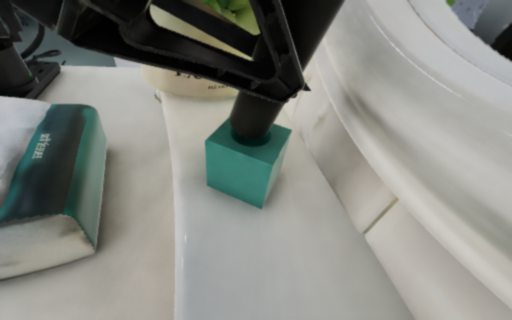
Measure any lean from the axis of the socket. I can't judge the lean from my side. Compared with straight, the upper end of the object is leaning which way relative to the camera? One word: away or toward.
toward
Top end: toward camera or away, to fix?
away
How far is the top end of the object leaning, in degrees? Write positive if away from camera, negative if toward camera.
-5°
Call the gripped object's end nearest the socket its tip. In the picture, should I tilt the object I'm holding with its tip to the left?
No
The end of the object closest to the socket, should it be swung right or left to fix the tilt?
It should be swung right.
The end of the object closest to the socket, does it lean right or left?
It leans left.
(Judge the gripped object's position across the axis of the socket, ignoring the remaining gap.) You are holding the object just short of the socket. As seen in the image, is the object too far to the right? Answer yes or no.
No
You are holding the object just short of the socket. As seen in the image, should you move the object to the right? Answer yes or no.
Yes
